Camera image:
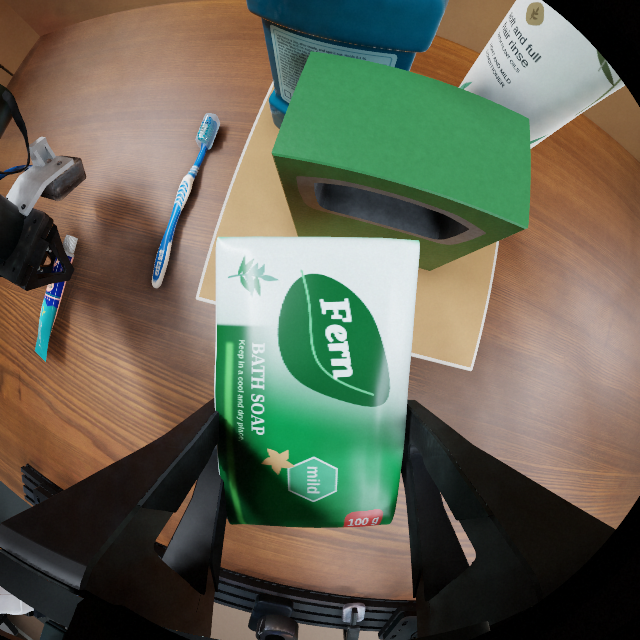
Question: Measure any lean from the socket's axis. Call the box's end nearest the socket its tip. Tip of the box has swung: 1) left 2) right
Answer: 1
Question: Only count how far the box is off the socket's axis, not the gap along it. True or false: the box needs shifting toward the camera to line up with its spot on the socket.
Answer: False
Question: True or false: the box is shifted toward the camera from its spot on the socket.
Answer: True
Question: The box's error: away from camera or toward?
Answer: Toward the camera.
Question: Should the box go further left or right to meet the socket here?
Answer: right
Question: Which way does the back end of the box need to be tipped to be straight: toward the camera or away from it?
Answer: The back end needs to be tipped toward the camera.
